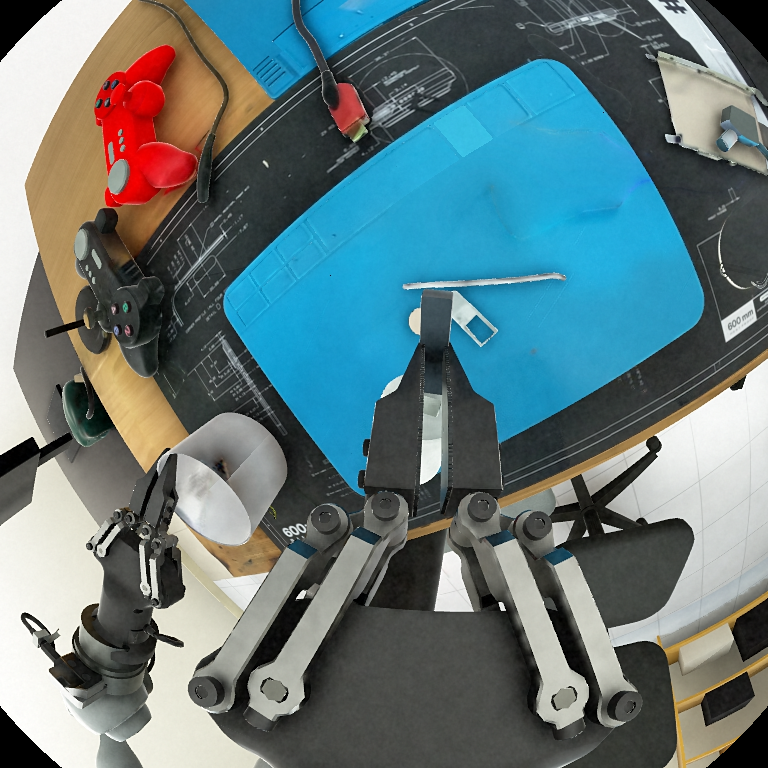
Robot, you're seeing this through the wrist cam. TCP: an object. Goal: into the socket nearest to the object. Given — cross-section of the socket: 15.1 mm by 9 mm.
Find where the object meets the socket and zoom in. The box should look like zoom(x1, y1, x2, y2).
zoom(370, 300, 510, 440)
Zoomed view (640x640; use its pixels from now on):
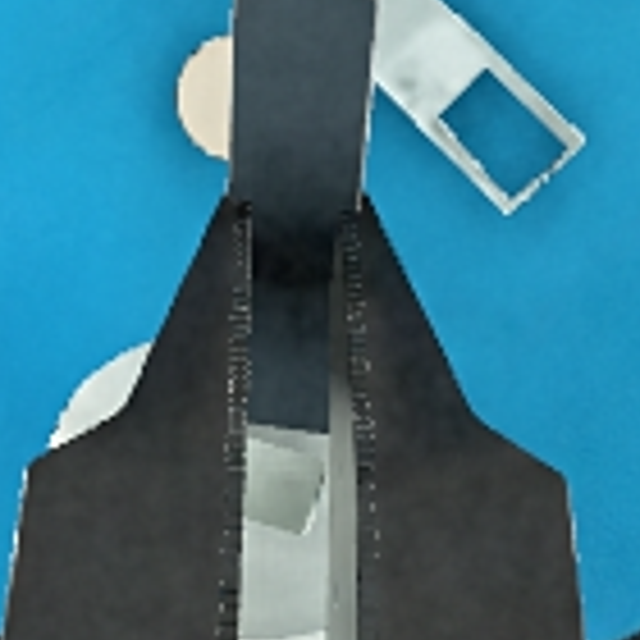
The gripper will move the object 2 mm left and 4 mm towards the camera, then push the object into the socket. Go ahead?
No. Tilt the object's tail end 6.8 deg right and 3.0 deg away from the camera, pivoting on its leading end. Twist it 4.2 deg clockwise, as seen from its tail end. Then make that move, and slide it straight in.
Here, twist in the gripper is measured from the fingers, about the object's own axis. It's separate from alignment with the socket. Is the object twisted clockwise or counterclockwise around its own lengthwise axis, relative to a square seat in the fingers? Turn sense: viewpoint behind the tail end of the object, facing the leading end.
clockwise
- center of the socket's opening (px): [240, 475]
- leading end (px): [279, 411]
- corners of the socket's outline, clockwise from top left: [174, 416], [329, 461], [308, 537], [148, 489]
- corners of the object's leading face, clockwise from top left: [227, 384], [339, 401], [332, 439], [218, 421]
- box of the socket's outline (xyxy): [148, 416, 329, 537]
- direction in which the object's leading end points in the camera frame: [0.06, 0.61, 0.79]
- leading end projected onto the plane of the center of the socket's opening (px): [268, 450]
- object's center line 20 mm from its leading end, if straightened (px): [320, 259]
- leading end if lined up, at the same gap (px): [250, 436]
